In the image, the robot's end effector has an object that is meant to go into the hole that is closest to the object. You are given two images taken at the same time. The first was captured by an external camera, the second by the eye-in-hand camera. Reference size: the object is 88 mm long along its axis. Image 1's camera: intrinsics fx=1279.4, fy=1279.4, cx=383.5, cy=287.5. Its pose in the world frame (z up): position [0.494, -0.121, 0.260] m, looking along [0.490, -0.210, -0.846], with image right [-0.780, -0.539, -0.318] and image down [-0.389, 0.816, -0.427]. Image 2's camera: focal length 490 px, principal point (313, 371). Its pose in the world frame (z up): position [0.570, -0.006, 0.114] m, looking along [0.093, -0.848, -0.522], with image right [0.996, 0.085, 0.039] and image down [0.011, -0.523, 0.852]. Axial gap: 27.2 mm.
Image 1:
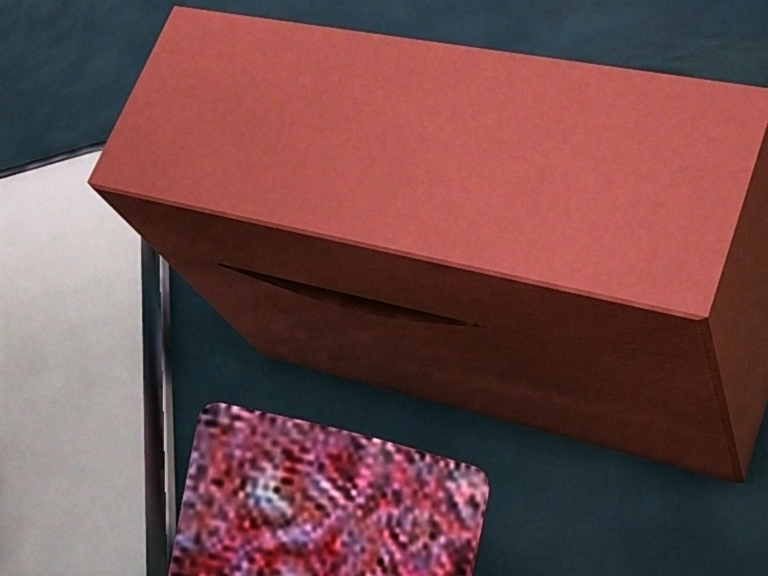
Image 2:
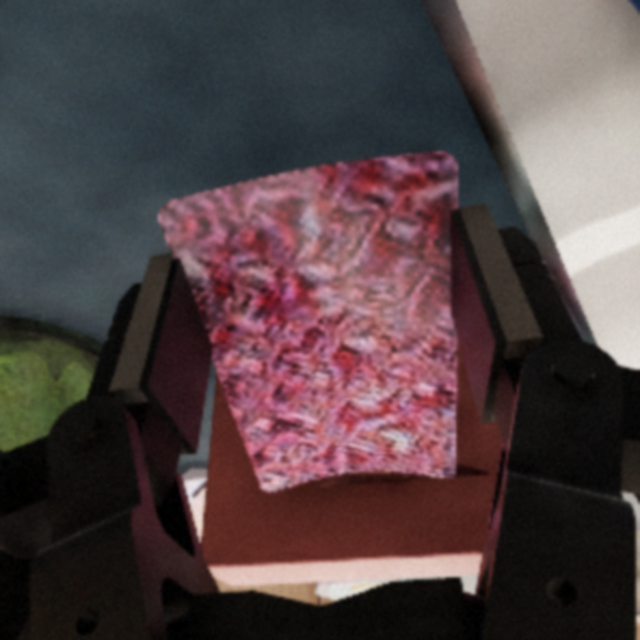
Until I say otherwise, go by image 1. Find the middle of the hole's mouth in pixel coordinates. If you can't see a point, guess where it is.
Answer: (352, 302)
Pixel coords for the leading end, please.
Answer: (347, 432)
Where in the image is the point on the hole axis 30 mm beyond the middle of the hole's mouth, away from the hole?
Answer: (293, 447)
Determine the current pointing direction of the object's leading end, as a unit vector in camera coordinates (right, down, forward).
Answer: [0.19, -0.98, 0.01]
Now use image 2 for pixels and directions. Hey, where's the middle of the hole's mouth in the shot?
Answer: (401, 469)
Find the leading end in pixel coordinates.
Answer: (357, 479)
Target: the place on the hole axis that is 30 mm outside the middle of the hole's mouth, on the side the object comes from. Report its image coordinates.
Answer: (402, 434)
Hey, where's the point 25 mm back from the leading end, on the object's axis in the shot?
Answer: (346, 417)
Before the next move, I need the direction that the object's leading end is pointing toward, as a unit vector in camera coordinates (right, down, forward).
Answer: [0.17, 0.77, 0.61]
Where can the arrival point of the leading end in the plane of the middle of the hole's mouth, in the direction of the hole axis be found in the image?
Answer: (362, 505)
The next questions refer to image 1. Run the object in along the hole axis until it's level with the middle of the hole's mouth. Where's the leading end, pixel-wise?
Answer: (402, 292)
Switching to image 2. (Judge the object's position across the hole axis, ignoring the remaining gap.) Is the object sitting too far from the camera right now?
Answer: No
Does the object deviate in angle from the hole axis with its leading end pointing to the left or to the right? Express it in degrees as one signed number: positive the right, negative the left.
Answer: 2.8
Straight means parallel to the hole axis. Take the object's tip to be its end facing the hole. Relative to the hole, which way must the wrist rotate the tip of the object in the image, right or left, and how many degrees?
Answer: Left, 2.8 degrees
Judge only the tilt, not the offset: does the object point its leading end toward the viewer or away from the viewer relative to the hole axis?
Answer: toward
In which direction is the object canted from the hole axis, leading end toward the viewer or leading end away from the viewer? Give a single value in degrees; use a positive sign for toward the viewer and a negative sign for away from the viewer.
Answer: 20.3
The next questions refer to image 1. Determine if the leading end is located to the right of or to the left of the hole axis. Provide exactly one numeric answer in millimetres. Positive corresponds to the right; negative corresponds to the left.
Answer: 7.8
